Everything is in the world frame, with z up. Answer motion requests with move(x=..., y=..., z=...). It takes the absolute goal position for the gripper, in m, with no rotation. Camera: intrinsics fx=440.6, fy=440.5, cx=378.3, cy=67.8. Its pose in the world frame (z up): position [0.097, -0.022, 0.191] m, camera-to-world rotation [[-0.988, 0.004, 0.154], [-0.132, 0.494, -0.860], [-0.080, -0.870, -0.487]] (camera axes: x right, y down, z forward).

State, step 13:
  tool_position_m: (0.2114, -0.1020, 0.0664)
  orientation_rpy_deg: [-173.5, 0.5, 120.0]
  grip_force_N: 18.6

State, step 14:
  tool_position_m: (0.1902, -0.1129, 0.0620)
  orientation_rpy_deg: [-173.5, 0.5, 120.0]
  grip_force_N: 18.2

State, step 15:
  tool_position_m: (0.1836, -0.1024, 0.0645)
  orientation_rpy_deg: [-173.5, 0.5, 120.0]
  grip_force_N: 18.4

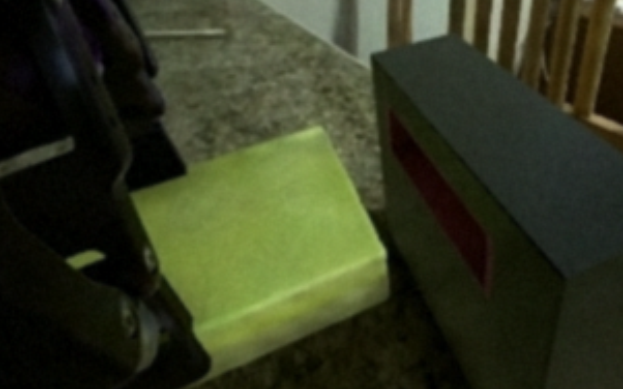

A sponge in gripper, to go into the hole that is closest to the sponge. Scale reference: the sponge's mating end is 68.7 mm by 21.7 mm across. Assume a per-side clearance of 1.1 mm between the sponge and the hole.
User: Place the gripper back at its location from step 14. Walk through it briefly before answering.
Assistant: Now at (0.1836, -0.1024, 0.0645)
Move by (0.0066, -0.0105, -0.0025)
x: 0.1836 + 0.0066 = 0.1902
y: -0.1024 - 0.0105 = -0.1129
z: 0.0645 - 0.0025 = 0.0620
Final answer: move(x=0.1902, y=-0.1129, z=0.0620)
